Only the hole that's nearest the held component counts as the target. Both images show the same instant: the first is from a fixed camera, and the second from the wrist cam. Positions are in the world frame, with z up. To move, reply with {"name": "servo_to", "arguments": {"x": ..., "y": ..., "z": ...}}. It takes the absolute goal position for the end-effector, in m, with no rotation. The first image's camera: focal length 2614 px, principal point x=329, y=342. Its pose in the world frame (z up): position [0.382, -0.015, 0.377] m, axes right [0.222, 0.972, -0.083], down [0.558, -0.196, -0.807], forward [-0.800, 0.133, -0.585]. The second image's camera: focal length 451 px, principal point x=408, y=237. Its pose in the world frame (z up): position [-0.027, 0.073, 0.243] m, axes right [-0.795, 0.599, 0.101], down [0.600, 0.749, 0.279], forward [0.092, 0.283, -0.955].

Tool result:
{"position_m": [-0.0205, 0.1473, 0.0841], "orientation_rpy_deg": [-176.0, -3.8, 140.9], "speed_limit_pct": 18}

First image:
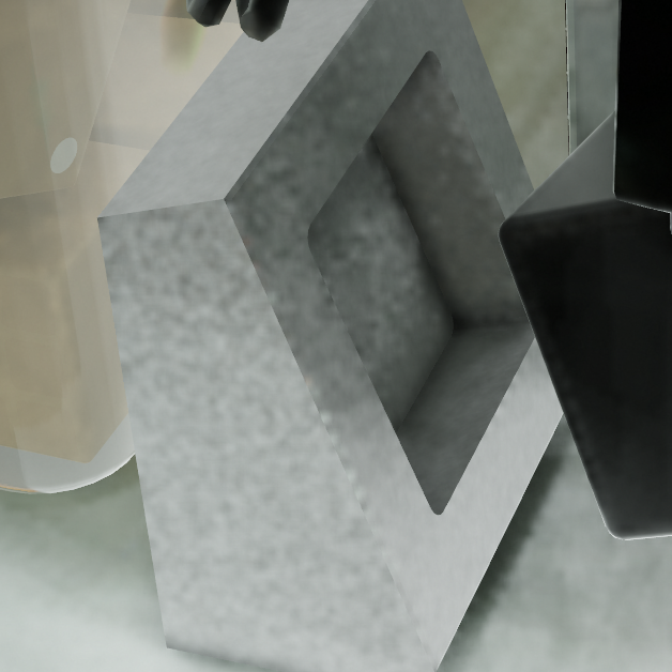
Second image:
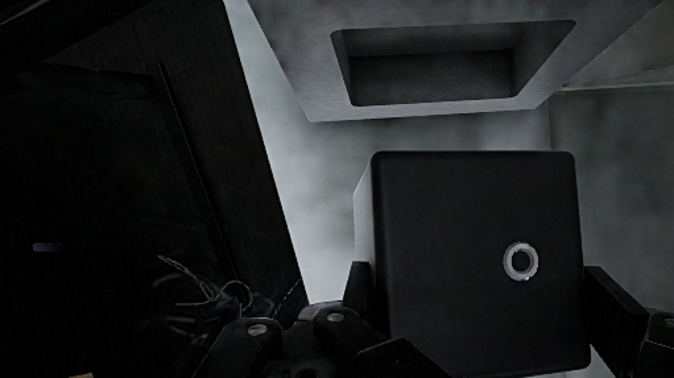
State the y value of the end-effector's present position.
0.1473

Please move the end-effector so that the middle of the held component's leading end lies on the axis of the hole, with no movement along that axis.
{"name": "servo_to", "arguments": {"x": -0.0215, "y": 0.1427, "z": 0.0980}}
